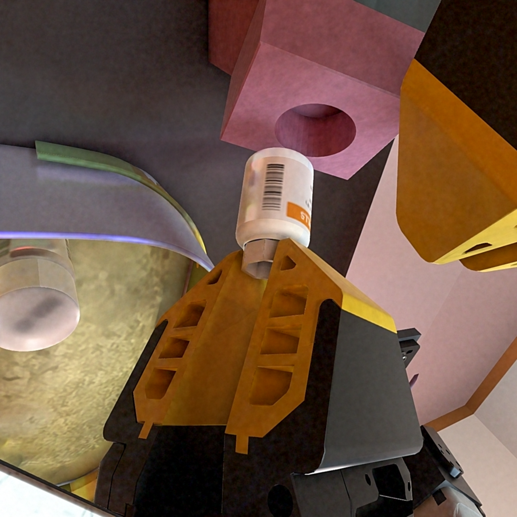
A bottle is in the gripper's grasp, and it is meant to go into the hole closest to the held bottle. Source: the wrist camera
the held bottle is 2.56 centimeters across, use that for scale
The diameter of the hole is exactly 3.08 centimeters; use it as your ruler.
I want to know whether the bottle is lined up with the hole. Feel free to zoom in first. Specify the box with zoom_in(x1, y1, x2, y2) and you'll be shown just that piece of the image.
zoom_in(160, 40, 430, 310)
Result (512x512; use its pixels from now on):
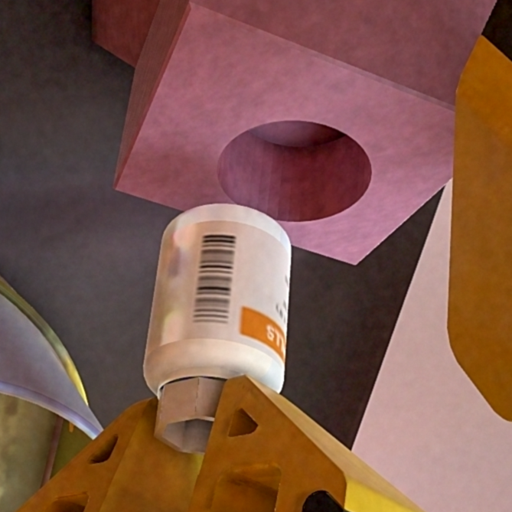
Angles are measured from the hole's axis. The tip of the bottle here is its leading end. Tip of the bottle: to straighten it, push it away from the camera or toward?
Toward
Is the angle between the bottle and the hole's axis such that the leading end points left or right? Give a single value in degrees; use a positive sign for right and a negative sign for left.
-1
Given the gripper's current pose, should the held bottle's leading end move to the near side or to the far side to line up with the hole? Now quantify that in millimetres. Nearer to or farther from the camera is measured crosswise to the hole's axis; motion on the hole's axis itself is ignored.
2.9 mm to the near side
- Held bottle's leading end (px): [226, 243]
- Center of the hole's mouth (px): [292, 175]
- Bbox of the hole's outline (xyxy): [216, 120, 371, 221]
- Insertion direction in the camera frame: [0.12, -0.93, 0.35]
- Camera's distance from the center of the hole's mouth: 15.9 cm
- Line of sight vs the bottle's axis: 53°
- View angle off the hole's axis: 51°
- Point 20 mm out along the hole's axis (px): [285, 261]
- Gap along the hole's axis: 15.4 mm
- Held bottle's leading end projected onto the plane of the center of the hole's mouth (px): [234, 180]
